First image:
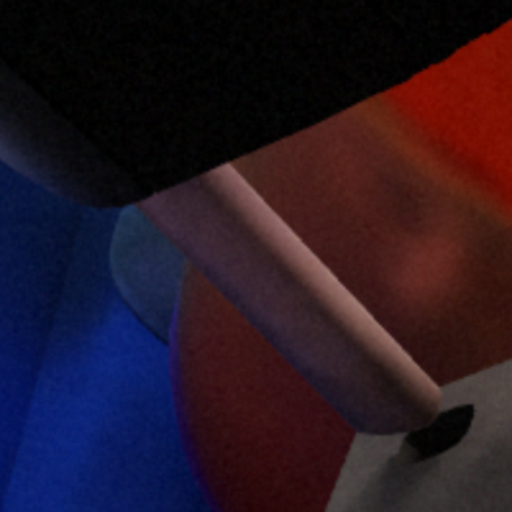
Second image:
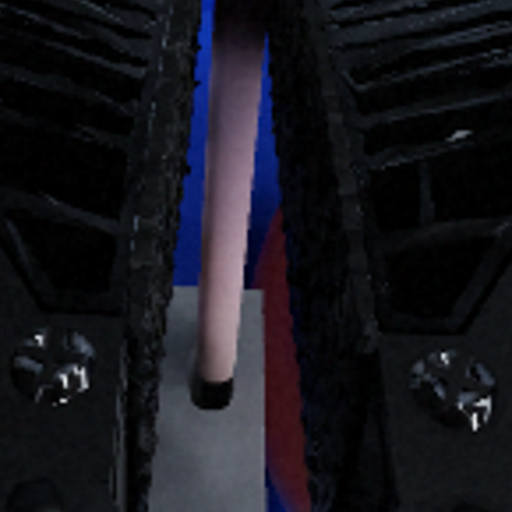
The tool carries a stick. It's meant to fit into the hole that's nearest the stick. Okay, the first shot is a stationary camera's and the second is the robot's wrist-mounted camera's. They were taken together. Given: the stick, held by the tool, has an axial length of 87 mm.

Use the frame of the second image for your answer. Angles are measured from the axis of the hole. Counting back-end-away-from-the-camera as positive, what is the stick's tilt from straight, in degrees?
-12 degrees

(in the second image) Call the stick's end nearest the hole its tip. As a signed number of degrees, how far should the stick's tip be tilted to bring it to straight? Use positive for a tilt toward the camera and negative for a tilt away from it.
+12°

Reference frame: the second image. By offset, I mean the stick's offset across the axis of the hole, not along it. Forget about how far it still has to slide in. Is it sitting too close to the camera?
No

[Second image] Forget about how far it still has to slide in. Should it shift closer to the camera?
Yes
